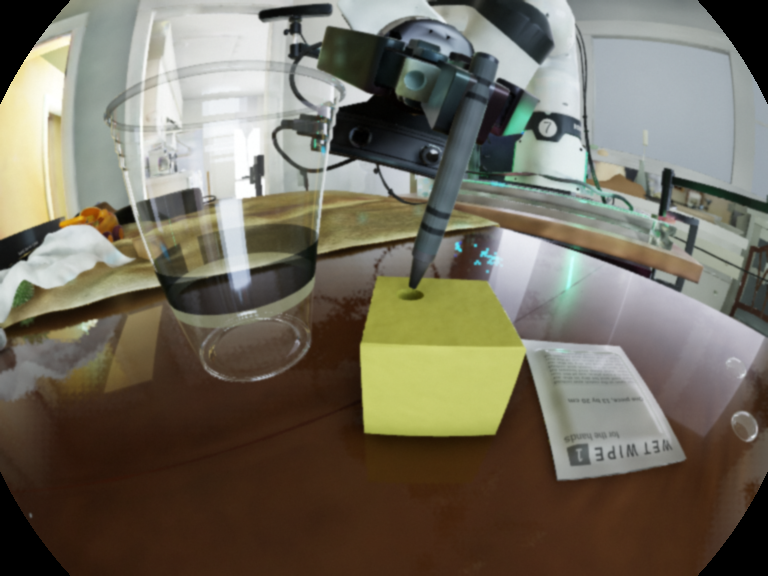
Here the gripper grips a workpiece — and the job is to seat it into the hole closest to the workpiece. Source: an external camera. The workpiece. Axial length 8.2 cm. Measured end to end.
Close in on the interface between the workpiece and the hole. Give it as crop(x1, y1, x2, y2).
crop(360, 200, 470, 310)
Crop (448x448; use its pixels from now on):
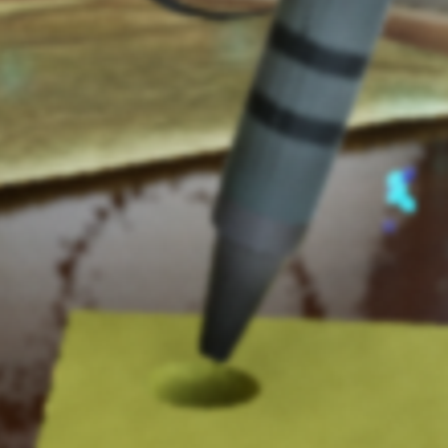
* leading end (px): (211, 358)
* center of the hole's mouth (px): (201, 385)
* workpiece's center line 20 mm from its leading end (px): (287, 142)
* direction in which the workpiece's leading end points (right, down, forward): [-0.26, 0.85, 0.45]
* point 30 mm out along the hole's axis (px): (217, 26)
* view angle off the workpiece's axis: 65°
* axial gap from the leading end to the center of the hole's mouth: 1.5 mm
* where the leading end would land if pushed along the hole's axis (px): (210, 373)
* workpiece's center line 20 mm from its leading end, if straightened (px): (223, 128)
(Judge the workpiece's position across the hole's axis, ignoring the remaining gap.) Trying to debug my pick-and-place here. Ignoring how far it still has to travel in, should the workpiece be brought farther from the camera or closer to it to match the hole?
Closer
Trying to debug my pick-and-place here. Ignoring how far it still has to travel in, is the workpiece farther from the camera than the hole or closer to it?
Farther
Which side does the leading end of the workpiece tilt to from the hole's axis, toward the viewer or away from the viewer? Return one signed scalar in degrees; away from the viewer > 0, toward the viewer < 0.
2
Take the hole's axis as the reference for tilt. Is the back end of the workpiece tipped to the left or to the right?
right
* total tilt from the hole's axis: 15°
